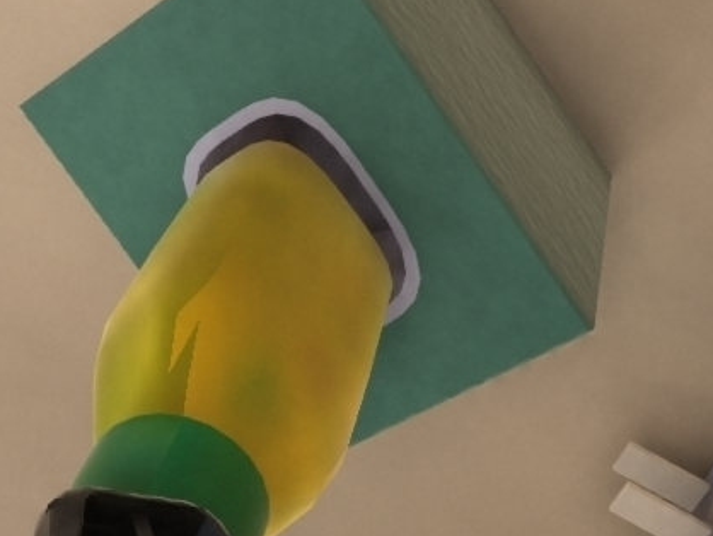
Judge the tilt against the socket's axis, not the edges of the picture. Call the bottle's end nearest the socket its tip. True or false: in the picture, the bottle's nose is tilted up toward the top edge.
True
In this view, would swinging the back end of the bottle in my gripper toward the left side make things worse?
No
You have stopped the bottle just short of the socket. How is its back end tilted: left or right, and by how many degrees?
Right, 4°
